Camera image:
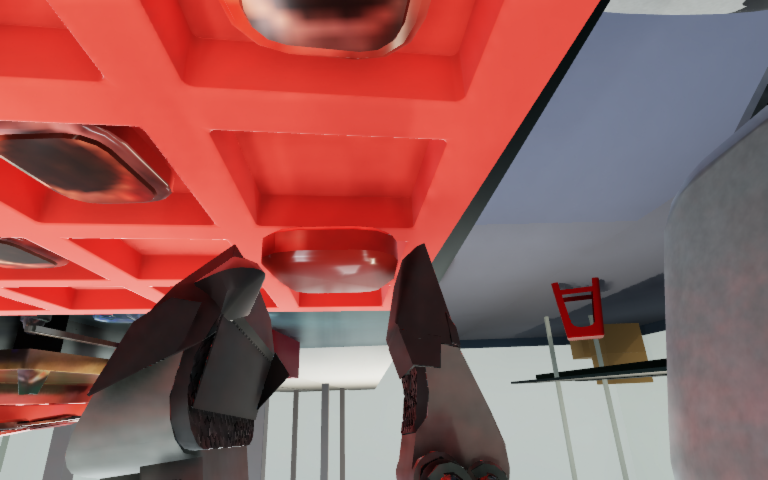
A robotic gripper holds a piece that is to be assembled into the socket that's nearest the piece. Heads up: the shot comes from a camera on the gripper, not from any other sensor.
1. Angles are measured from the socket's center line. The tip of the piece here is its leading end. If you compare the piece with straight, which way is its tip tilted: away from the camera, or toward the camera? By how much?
Toward the camera, 3 degrees

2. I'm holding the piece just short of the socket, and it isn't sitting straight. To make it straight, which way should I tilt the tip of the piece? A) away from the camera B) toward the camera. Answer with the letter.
A

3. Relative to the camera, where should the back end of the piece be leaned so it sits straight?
Toward the camera

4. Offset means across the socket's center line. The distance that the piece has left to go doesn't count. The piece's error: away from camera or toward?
Away from the camera.

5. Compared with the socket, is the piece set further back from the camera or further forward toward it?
Further back

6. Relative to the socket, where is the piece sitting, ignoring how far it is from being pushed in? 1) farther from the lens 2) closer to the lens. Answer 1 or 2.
1
